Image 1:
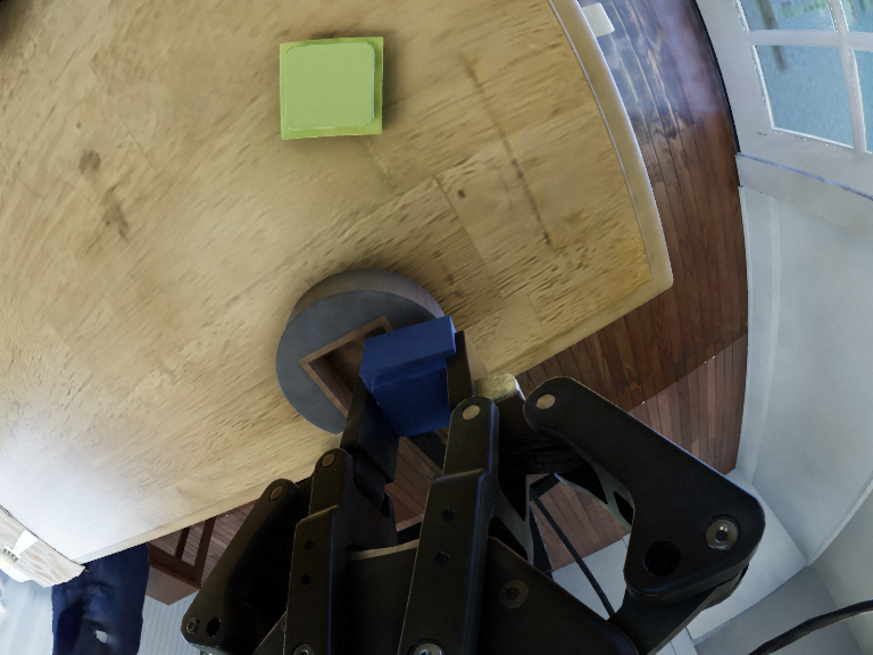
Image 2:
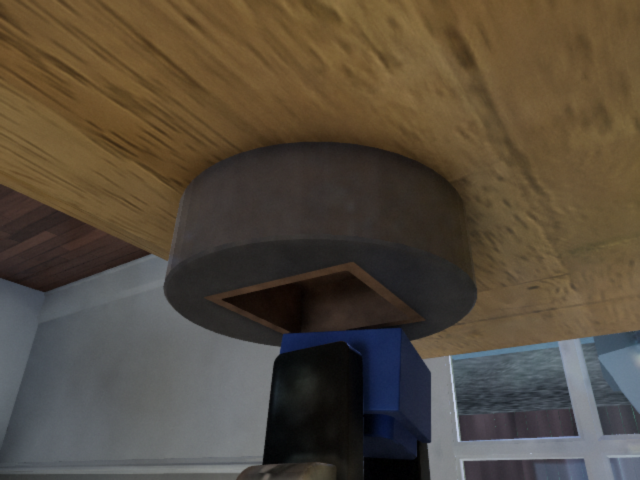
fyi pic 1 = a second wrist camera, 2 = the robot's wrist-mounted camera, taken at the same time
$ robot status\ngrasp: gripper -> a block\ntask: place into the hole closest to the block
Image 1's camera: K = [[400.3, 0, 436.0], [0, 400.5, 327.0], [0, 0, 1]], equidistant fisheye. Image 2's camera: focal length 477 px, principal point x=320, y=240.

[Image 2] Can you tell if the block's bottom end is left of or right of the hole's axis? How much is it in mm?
Right, 10.2 mm

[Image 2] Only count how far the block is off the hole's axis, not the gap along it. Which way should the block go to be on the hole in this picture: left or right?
left

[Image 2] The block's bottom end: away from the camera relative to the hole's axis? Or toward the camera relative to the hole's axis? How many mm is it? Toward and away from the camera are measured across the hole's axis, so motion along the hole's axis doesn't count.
Away, 20.7 mm

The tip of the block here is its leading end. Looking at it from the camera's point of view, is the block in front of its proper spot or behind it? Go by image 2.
behind

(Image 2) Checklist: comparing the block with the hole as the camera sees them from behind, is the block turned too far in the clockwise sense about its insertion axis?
Yes

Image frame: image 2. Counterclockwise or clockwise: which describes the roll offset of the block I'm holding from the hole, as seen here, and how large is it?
Clockwise, 8°.

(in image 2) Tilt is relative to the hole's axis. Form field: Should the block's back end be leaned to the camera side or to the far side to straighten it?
The back end should be leaned 5° to the far side.

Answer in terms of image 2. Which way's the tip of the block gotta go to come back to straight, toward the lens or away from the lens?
Toward
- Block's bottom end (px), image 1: x=421, y=359
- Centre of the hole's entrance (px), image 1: x=366, y=375
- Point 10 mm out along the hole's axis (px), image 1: x=366, y=391
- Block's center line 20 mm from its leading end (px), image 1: x=421, y=398
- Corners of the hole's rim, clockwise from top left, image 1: x=307, y=363, x=381, y=324, x=423, y=386, x=354, y=418
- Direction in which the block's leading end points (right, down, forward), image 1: [-0.04, -0.57, 0.82]
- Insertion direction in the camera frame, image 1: [-0.13, -0.49, 0.86]
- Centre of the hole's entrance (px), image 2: x=319, y=309
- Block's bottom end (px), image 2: x=359, y=353
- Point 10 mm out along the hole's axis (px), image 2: x=318, y=350
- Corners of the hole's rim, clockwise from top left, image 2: x=220, y=299, x=347, y=270, x=411, y=318, x=300, y=336
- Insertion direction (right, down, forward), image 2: [0.02, -0.88, 0.47]
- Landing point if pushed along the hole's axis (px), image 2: x=359, y=335
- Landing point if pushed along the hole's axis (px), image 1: x=419, y=352

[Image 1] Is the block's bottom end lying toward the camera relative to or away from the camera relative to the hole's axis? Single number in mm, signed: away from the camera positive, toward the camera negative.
-9.1
